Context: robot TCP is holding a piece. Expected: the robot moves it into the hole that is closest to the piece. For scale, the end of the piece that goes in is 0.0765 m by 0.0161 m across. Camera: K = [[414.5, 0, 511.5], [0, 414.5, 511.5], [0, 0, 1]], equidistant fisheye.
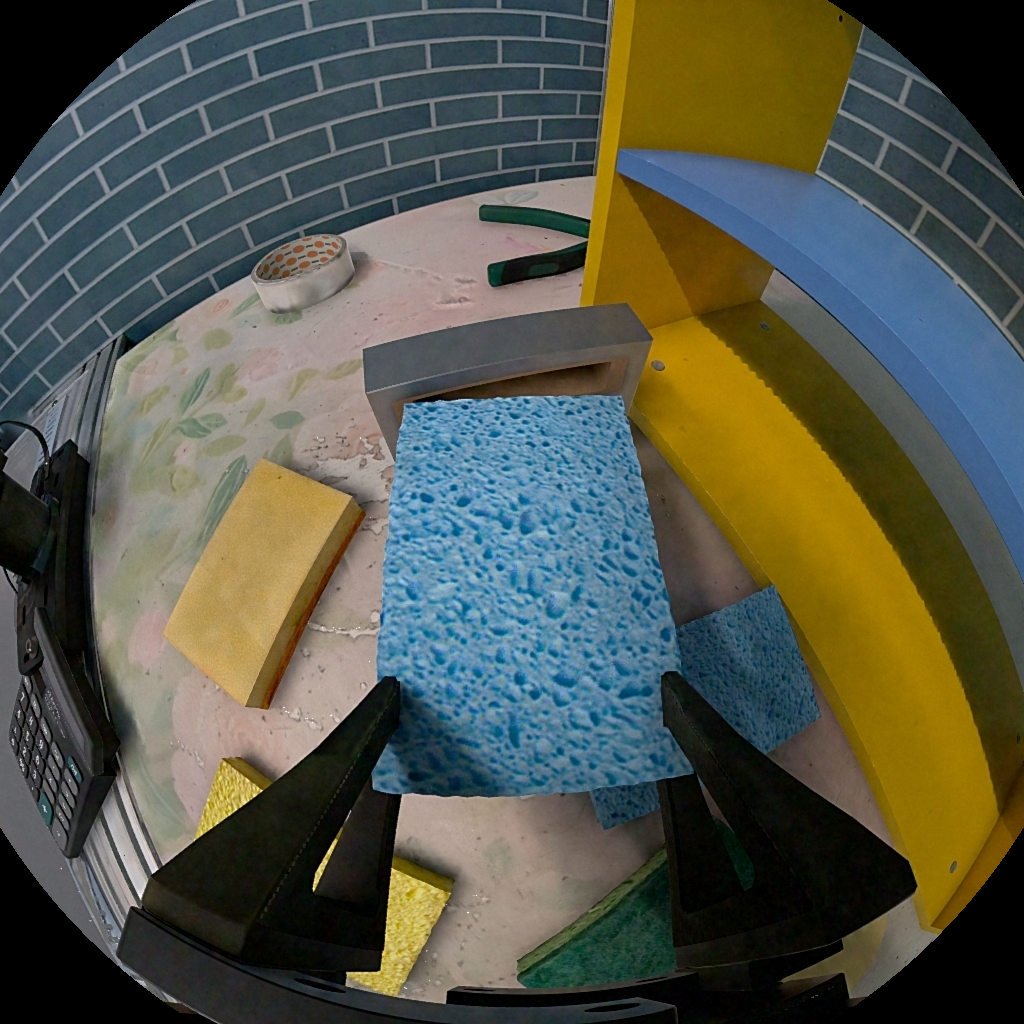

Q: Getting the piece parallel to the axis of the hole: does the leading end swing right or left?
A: Left
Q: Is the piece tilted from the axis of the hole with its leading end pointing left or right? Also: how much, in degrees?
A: Right, 12°
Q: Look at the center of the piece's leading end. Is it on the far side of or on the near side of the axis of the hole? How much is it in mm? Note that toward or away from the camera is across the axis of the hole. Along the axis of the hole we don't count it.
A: Near side, 4.6 mm
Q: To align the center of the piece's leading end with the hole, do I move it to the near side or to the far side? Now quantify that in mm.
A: Far side, 4.6 mm
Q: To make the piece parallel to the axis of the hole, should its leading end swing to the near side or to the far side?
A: Near side
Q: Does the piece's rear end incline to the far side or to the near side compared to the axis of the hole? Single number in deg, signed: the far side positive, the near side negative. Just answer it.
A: -7
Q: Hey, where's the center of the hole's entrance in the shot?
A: [516, 392]
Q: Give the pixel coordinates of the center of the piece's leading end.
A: [513, 411]
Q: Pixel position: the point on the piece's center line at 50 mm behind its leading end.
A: [520, 537]
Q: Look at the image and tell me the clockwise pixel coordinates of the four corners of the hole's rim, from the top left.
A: [412, 400], [612, 361], [605, 390], [420, 428]
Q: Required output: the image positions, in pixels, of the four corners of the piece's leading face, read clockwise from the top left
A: [403, 403], [621, 392], [614, 423], [412, 432]
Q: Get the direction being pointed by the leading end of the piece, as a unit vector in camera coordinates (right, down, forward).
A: [-0.04, -0.87, 0.50]
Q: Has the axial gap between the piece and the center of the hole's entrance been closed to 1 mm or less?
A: No
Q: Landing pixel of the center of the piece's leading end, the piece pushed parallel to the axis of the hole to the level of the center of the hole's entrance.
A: [504, 388]
